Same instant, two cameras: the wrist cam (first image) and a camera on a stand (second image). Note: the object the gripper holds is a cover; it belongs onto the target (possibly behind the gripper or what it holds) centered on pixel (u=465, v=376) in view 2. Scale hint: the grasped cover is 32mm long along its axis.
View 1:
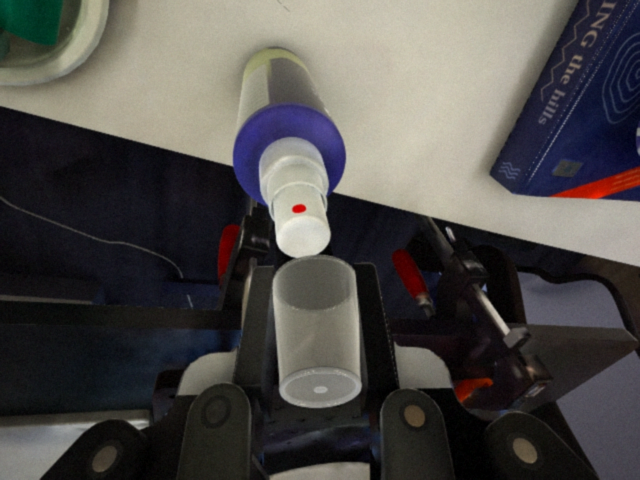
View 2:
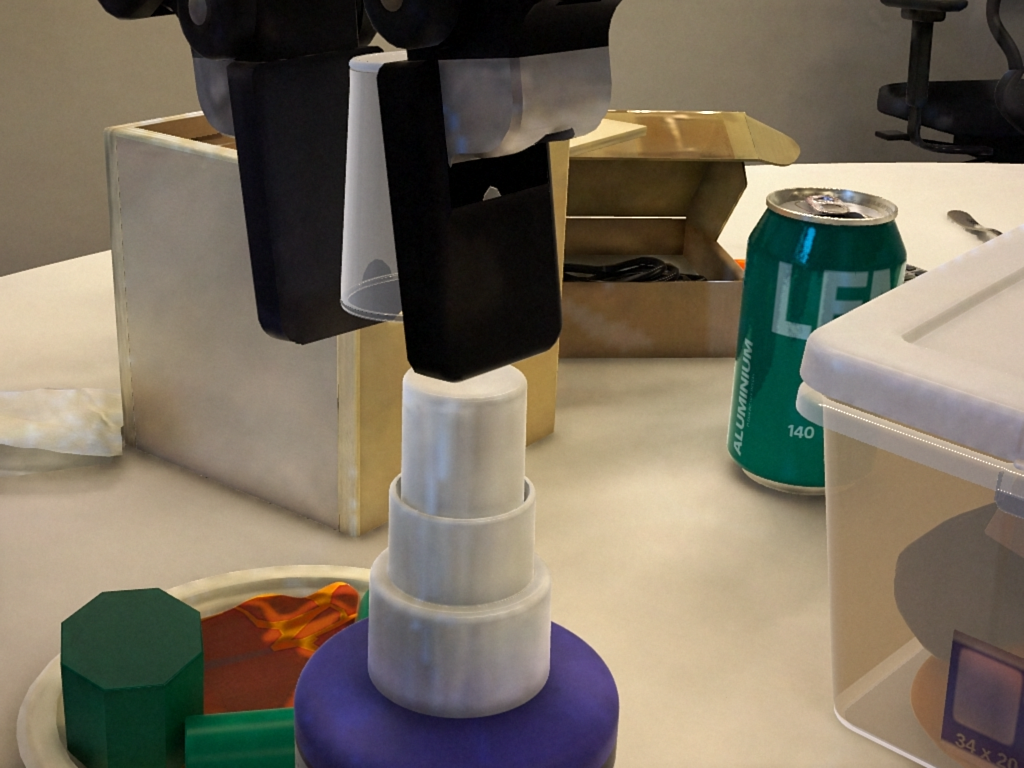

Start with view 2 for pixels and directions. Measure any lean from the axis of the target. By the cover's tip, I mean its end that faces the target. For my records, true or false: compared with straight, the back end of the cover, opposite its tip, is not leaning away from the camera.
False

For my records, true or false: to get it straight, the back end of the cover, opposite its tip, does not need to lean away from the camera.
True

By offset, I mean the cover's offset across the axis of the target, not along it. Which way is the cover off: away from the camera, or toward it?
toward

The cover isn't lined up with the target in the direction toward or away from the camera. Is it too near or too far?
Too near

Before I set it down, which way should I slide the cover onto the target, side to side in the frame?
Right

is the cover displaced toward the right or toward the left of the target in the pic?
toward the left
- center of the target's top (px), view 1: [303, 239]
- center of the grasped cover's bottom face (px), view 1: [315, 285]
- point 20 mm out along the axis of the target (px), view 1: [312, 286]
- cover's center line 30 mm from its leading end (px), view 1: [320, 384]
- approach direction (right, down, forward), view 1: [-0.15, -0.64, 0.75]
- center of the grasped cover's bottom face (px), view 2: [437, 297]
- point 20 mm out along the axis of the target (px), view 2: [468, 239]
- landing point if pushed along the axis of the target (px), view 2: [436, 391]
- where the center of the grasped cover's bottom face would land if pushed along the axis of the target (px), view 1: [309, 254]

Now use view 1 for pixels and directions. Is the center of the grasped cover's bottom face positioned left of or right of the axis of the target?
right

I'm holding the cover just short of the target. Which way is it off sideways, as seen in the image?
Right.
